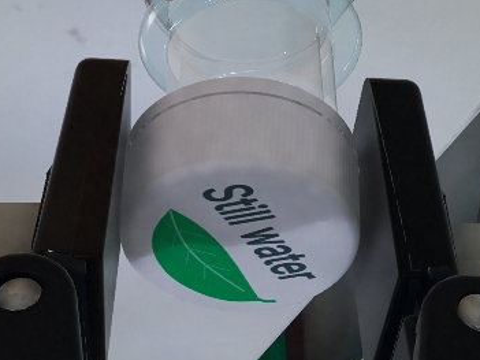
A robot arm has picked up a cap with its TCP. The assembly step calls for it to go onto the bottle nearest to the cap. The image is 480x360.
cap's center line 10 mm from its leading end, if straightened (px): (241, 220)
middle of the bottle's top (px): (251, 128)
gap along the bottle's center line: 0.0065 m
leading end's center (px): (241, 160)
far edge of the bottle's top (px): (251, 177)
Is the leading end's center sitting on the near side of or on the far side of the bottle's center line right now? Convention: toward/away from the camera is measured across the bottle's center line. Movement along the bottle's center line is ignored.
near side
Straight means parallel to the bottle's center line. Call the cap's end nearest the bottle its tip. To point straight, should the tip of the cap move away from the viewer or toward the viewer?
toward
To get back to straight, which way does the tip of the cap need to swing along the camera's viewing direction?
Toward the camera
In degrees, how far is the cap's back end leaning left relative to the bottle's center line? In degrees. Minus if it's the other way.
+1
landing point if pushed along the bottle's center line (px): (240, 124)
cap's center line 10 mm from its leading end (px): (240, 215)
